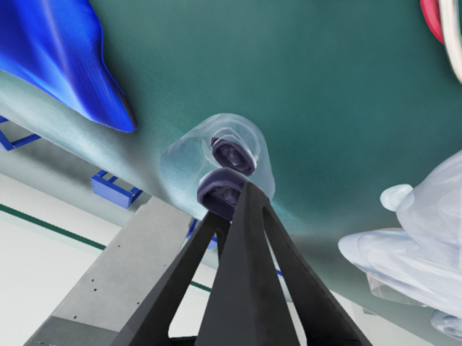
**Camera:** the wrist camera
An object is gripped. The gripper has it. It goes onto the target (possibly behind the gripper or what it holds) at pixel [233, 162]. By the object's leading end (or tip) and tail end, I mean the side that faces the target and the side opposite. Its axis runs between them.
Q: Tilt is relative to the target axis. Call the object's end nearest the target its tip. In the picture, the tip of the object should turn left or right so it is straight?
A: right
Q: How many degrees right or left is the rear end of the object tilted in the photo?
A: 12° right.
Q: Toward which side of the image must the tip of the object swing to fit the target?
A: Right
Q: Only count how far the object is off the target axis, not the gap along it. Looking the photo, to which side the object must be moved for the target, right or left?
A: Left
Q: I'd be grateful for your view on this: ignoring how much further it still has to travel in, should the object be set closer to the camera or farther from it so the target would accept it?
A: farther
